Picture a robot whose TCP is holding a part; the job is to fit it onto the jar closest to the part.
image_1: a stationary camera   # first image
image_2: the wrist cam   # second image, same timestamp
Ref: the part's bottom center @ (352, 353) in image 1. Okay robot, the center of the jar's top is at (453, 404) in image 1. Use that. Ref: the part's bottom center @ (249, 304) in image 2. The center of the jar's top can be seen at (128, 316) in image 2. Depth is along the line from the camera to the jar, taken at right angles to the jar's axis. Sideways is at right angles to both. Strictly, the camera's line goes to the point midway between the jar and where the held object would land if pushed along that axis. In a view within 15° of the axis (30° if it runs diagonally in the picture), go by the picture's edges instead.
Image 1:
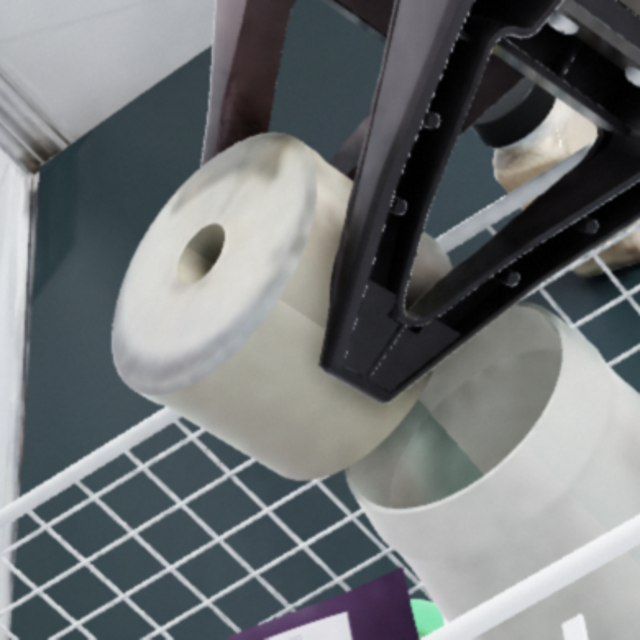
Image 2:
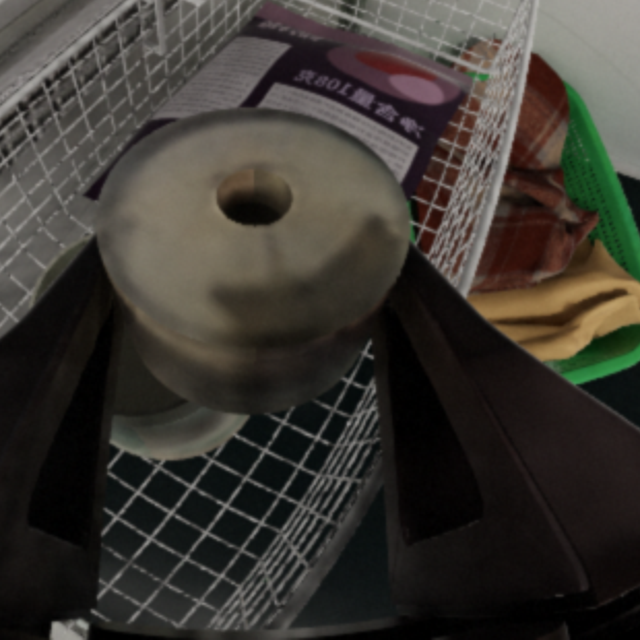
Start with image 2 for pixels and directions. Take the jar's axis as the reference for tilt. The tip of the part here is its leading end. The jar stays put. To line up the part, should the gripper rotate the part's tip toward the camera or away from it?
Rotate the tip 11° away from the camera.
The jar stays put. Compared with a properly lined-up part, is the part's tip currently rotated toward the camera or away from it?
The tip is rotated 11° toward the camera.
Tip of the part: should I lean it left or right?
Right.
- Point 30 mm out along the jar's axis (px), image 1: (349, 291)
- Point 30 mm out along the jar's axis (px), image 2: (99, 268)
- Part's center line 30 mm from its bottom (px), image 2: (253, 220)
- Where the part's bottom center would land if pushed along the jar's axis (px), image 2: (248, 312)
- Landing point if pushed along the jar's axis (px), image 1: (371, 373)
